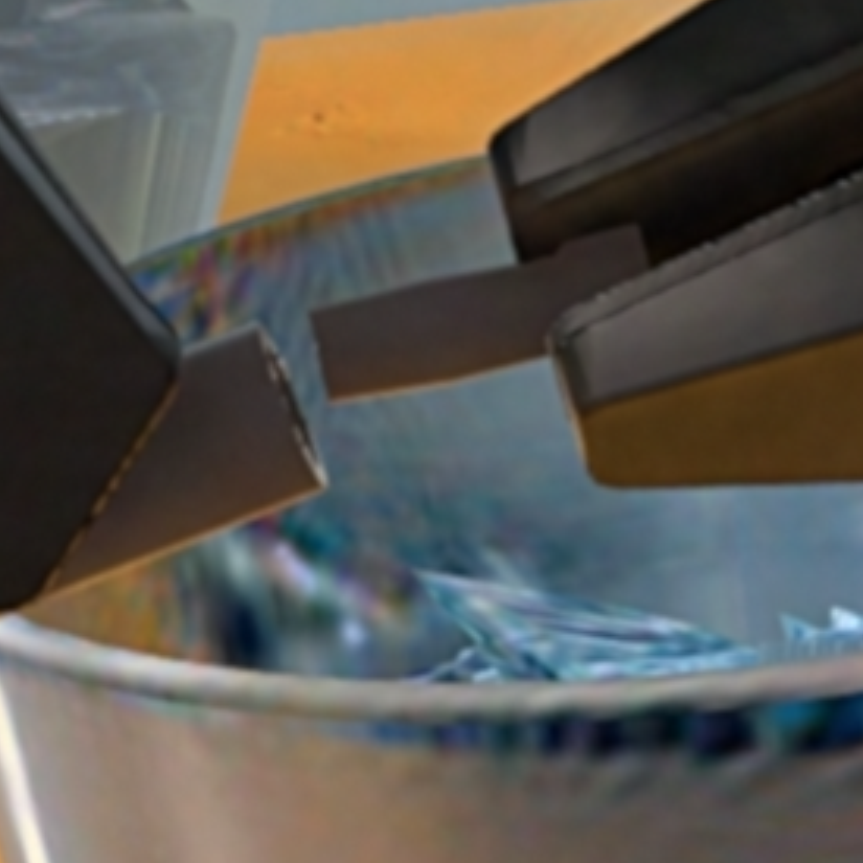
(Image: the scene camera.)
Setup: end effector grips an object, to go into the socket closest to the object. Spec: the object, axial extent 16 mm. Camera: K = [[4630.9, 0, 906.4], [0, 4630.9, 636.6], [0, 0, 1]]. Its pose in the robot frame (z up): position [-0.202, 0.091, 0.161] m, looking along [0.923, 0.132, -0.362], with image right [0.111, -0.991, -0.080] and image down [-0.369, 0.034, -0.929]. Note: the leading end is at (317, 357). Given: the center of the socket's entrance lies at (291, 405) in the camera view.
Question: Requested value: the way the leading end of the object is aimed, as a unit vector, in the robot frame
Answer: [-0.29, 0.95, -0.09]
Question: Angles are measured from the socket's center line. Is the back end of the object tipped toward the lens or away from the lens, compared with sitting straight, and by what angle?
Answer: Away from the lens, 5°
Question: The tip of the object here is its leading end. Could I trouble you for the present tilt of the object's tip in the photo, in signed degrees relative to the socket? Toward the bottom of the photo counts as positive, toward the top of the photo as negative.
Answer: -9°
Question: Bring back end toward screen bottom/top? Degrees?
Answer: Toward screen top, 9°
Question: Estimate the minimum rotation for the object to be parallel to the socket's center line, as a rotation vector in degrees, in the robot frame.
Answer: [-9, -3, -2]
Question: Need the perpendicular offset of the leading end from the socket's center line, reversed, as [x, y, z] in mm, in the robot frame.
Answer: [-0.9, -0.6, -1.4]
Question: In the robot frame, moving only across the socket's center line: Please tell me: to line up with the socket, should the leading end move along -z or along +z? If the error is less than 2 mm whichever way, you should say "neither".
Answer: neither
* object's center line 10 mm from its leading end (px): (524, 312)
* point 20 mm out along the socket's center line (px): (687, 254)
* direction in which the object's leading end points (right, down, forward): [-0.97, 0.22, -0.11]
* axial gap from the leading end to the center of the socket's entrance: 2 mm
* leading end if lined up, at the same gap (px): (329, 390)
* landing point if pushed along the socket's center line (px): (279, 371)
